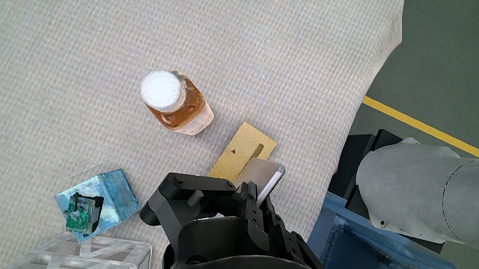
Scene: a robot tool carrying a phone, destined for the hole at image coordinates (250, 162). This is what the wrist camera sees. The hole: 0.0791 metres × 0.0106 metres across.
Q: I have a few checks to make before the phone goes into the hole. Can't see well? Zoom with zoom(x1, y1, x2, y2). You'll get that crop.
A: zoom(160, 110, 300, 250)
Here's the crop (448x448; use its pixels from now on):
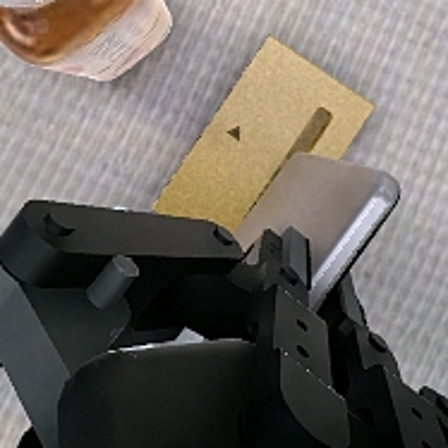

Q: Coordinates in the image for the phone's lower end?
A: [257, 213]

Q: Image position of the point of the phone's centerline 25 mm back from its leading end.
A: [261, 219]

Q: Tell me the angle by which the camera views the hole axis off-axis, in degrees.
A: 9

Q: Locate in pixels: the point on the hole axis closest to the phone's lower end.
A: [294, 174]

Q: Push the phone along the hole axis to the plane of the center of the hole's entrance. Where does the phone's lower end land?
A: [254, 204]

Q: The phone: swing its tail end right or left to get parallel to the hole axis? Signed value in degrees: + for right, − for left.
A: -1

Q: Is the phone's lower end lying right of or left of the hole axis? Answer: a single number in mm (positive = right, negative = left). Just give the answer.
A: -19.2

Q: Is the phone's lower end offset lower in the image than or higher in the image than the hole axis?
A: Lower

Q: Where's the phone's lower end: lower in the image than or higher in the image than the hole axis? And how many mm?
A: 19.9 mm lower

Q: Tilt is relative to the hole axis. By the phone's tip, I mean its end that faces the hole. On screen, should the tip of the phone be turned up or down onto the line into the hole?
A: up

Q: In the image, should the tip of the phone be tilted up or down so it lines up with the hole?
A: up

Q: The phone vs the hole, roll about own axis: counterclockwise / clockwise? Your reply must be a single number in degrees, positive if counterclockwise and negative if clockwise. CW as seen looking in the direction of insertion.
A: -4

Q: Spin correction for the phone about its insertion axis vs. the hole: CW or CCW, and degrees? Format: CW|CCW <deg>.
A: CCW 4
